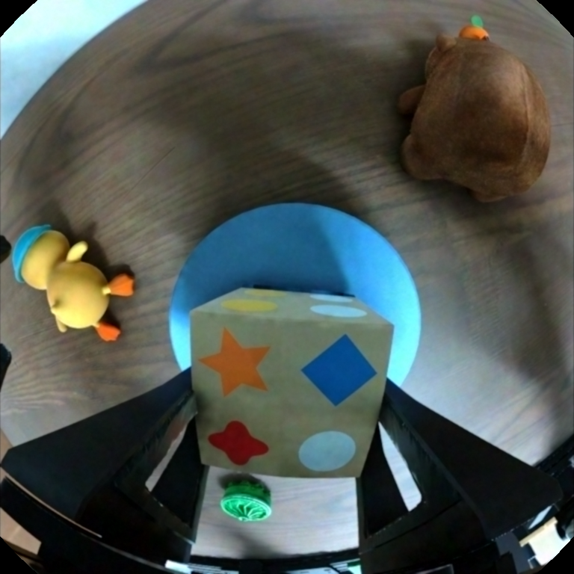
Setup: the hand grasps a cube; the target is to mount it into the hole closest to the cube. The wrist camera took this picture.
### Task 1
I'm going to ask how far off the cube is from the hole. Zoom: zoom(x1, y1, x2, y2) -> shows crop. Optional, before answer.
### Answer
zoom(160, 290, 400, 530)
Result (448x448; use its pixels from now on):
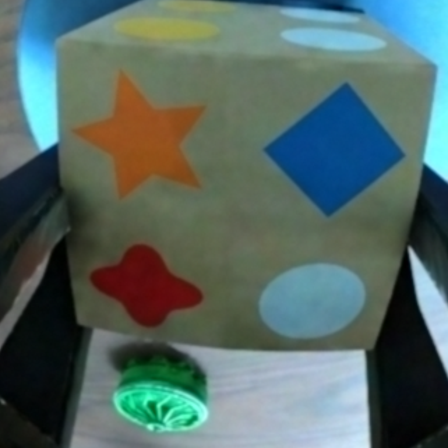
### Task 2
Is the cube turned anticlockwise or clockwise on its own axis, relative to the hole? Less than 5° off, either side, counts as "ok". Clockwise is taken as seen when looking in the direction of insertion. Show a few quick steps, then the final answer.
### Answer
Across its leading end, its midline runs from (144, 97) to (351, 116)
Matched to the hole, that would run from (144, 95) to (351, 118)
So it's rolled about 1° anticlockwise
Answer: ok
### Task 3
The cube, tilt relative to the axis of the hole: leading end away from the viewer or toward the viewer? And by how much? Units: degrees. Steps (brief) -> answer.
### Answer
If it were straight, the cube would be seen about 26° from end-on
It's seen about 20° from end-on
Its back end leans 26 - 20 = 6° toward the viewer, so its leading end points away from the viewer
Answer: 6° away
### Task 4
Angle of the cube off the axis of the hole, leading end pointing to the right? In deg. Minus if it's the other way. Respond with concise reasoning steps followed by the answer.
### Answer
Leading end at (248, 108)
50 mm back along its center line: (235, 230)
If it were straight, that would be at (236, 258)
The difference has a component of 2.9 px to the left
At about 7.31 px/mm, that's 2.9 / 7.31 = 0.4 mm
Its back end leans asin(0.4 / 50) = 0° that way
Answer: 0
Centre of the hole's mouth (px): (249, 98)
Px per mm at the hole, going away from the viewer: 3.7
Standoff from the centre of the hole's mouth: 7.1 mm
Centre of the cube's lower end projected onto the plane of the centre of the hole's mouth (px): (249, 96)
